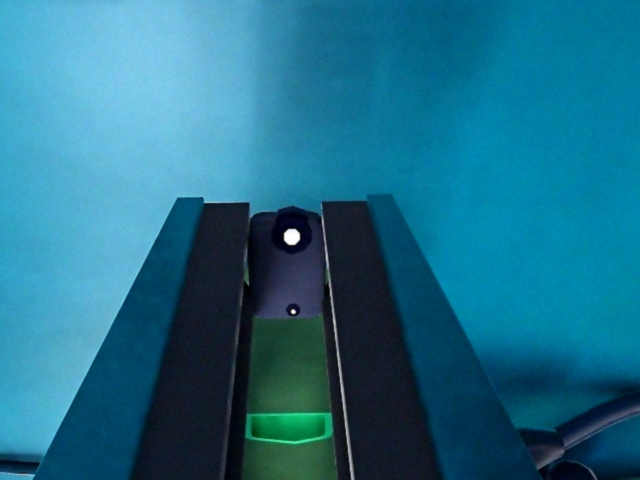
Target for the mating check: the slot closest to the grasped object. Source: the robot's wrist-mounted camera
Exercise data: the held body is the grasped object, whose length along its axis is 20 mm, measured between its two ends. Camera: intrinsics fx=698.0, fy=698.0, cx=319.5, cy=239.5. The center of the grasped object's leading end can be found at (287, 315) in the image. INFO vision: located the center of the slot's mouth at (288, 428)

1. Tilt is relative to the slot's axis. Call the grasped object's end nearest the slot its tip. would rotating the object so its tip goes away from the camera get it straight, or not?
yes
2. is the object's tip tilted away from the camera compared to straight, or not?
no
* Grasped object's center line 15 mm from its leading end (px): (286, 235)
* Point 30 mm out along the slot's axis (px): (289, 312)
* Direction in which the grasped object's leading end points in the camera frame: [0.00, 0.93, 0.36]
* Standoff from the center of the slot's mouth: 29.5 mm
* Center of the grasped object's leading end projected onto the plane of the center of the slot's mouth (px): (287, 429)
